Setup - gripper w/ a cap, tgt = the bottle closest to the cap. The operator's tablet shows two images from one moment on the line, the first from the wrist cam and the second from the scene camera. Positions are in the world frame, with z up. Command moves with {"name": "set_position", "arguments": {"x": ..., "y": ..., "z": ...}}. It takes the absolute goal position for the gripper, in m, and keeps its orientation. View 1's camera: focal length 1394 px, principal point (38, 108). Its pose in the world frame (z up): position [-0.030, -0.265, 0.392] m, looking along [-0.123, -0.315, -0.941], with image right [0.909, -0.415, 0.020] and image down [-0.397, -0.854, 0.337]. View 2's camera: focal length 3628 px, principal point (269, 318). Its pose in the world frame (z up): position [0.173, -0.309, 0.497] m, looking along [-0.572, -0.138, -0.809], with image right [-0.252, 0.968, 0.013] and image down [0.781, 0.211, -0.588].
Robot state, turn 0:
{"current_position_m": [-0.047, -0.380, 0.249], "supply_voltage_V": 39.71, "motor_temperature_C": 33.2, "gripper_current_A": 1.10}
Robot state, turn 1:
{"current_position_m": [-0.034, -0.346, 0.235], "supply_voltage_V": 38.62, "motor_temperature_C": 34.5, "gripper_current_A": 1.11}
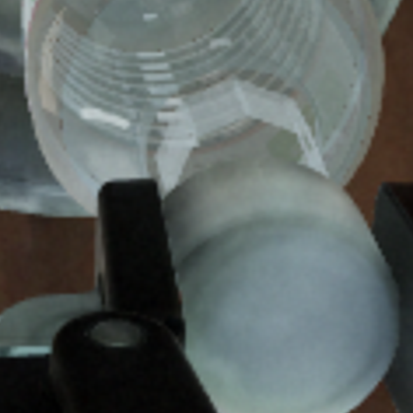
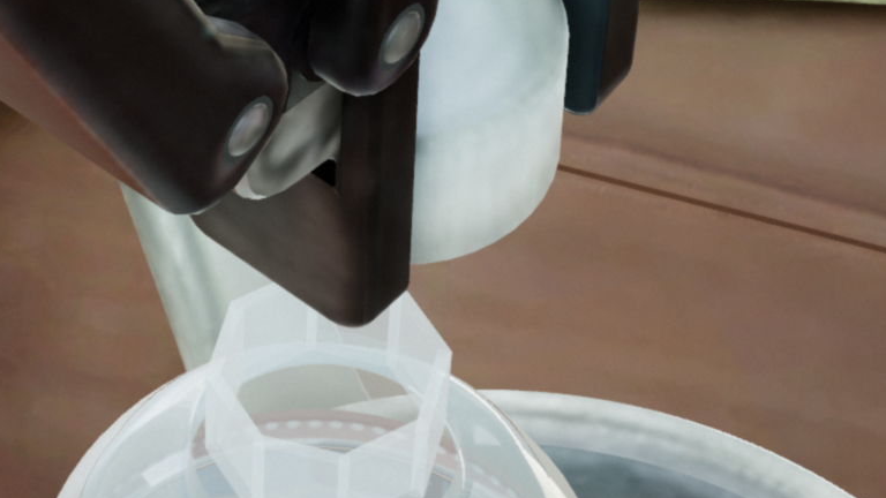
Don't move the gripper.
{"name": "set_position", "arguments": {"x": -0.034, "y": -0.346, "z": 0.235}}

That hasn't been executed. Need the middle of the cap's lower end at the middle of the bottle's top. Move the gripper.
{"name": "set_position", "arguments": {"x": -0.031, "y": -0.351, "z": 0.202}}

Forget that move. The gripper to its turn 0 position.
{"name": "set_position", "arguments": {"x": -0.047, "y": -0.380, "z": 0.249}}
